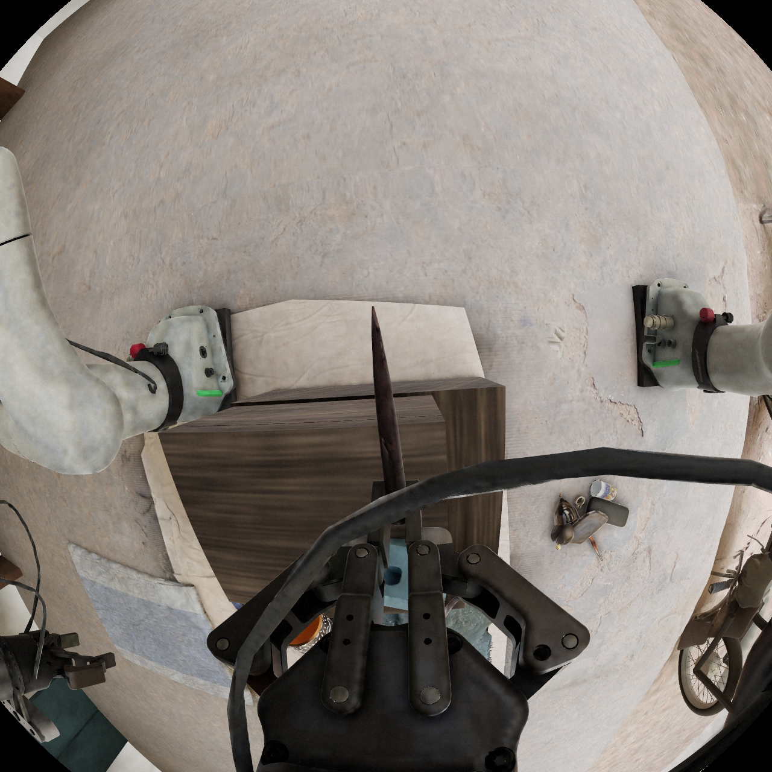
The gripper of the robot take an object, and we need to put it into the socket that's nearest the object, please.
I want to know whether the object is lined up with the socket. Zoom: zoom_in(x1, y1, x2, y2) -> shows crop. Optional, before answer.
zoom_in(270, 410, 480, 620)
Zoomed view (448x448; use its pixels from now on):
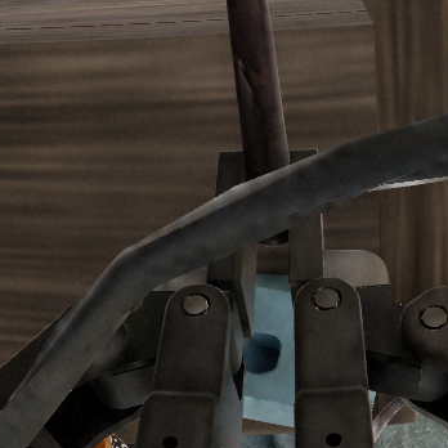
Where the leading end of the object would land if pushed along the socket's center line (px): (290, 352)
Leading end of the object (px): (275, 229)
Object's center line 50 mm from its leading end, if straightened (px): (259, 88)
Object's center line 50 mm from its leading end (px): (255, 61)
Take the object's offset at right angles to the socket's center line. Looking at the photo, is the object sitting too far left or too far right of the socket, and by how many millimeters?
Too far right, 10.1 mm
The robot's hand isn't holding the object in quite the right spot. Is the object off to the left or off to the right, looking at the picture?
It's off to the right.
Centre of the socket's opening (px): (258, 352)
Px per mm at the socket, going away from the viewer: 2.7
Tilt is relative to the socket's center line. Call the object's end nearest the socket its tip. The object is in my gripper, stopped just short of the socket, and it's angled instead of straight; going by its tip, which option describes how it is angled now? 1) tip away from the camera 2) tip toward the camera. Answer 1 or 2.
2
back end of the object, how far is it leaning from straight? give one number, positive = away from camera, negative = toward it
+9.4°
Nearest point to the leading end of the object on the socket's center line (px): (232, 229)
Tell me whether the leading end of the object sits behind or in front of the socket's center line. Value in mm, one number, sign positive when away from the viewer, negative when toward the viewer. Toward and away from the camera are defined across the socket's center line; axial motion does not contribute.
-2.1
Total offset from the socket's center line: 10.3 mm
